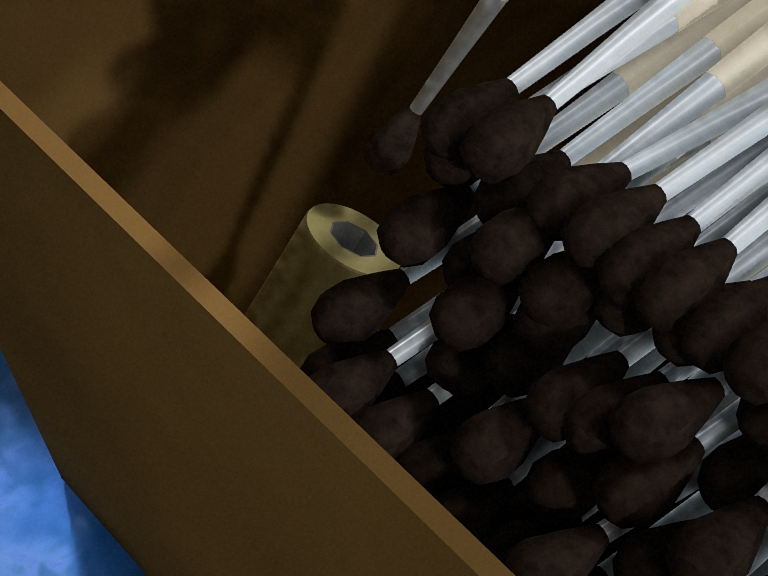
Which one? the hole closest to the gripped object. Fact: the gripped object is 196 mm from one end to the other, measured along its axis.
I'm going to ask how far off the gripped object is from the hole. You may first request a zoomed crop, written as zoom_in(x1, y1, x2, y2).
zoom_in(210, 10, 490, 290)
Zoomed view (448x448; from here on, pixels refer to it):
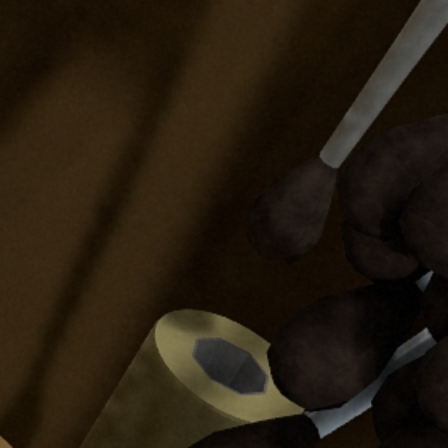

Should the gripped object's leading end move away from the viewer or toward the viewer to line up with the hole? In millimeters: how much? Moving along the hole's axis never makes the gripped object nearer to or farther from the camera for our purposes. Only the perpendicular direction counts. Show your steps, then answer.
Leading end at [264, 252], hole at [230, 366]
Gap along the axis ≈ 18.8 mm
Pushed straight in, it lands at [211, 336]
Its miss has a component of 14.7 px away from the viewer
Scale that way ≈ 2.95 px/mm
Offset = 14.7 / 2.95 = 5.0 mm
Final answer: toward, 5.0 mm

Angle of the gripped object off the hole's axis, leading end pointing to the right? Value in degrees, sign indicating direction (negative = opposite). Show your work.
Leading end at [264, 252]
30 mm back along its center line: [363, 112]
If it were straight, that would be at [352, 110]
The difference has a component of 9.9 px to the right
At about 6.28 px/mm, that's 9.9 / 6.28 = 1.6 mm
Its rear end leans asin(1.6 / 30) = 3° that way, so its leading end points to the left
Final answer: -3

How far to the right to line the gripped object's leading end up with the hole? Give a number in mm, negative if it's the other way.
5.3

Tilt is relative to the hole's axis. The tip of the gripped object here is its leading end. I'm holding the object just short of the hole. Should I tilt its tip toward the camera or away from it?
Away from the camera.

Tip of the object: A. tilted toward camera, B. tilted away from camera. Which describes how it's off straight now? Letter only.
A
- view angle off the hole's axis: 60 degrees
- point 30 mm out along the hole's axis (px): [317, 229]
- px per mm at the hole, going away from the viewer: 3.0
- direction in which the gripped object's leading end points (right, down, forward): [-0.53, 0.71, 0.46]
